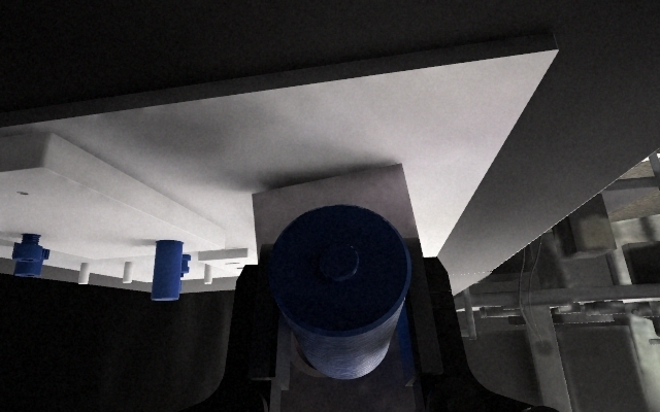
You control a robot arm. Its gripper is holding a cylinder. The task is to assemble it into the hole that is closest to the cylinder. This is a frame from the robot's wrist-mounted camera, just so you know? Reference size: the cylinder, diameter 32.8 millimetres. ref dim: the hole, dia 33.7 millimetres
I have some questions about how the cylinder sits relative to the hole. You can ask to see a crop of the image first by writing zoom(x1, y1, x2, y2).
zoom(190, 152, 450, 412)
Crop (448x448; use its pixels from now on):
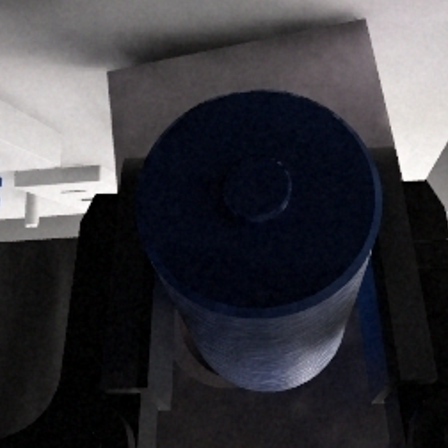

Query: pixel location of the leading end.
(267, 307)

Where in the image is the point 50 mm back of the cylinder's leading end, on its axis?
(259, 217)

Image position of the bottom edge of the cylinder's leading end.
(267, 392)

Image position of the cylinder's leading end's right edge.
(346, 309)

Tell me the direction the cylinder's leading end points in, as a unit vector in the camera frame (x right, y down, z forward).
[0.05, 0.54, 0.84]

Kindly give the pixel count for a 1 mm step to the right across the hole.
4.1

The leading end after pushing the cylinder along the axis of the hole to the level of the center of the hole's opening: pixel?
(278, 305)

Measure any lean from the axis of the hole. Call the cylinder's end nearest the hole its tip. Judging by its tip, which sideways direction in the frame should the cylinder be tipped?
Right

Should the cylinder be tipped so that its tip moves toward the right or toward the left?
Its tip should move toward the right.

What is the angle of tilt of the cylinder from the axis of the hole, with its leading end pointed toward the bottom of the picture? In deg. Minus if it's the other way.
+15

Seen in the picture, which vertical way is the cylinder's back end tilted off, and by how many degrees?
Up, 15°

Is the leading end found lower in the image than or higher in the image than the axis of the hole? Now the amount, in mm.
Higher, 2 mm

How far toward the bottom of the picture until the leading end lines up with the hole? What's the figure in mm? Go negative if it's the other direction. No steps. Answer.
+2

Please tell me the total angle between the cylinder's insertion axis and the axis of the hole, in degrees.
16 degrees
